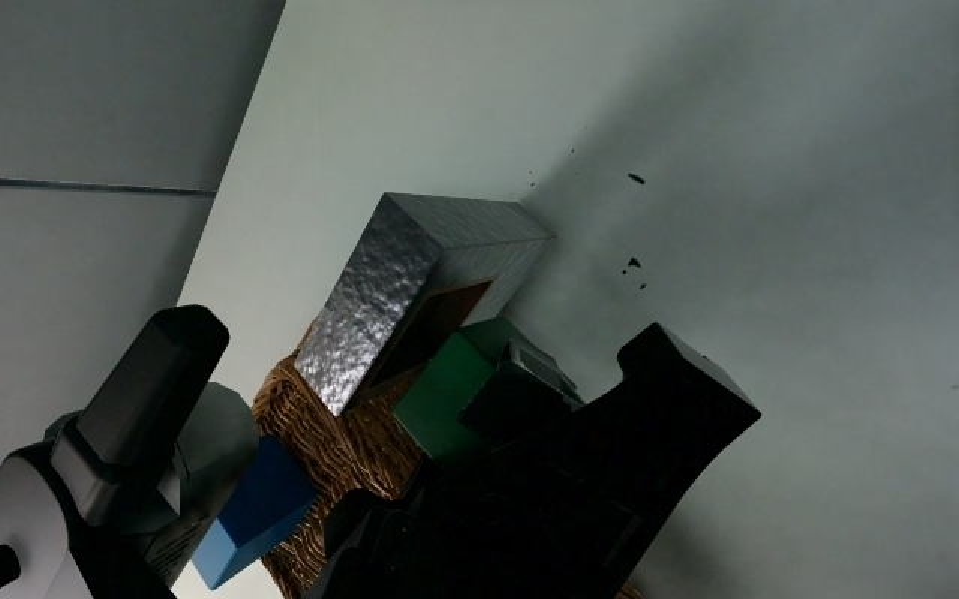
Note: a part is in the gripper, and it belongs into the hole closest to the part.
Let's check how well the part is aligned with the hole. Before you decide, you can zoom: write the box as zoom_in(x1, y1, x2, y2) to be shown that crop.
zoom_in(300, 230, 540, 470)
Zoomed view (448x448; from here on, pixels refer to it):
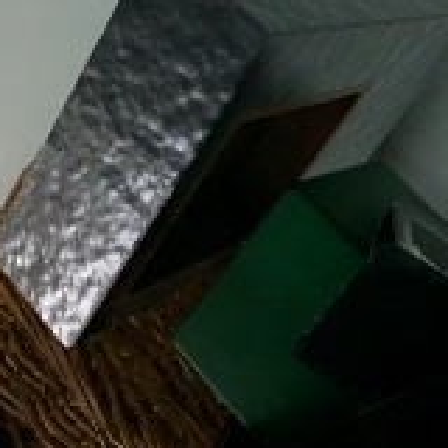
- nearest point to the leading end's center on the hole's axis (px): [284, 221]
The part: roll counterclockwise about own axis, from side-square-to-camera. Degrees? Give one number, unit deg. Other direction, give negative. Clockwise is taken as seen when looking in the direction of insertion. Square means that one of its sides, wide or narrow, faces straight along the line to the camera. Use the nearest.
28
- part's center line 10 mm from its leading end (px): [308, 270]
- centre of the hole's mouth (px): [252, 187]
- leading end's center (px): [280, 240]
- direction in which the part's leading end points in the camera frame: [-0.69, -0.67, 0.26]
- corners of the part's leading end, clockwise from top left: [291, 179], [380, 155], [272, 284], [164, 338]
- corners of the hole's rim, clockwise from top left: [240, 123], [364, 90], [260, 233], [125, 297]
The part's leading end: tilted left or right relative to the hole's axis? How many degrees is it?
0°
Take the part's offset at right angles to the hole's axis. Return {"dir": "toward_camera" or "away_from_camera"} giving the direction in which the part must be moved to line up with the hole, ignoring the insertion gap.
{"dir": "toward_camera"}
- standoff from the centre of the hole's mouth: 11 mm
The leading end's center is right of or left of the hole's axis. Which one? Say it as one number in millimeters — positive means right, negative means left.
-4
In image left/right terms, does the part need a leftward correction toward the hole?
No
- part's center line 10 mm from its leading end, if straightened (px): [308, 269]
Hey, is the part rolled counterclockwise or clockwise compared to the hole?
clockwise
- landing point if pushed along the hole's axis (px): [249, 207]
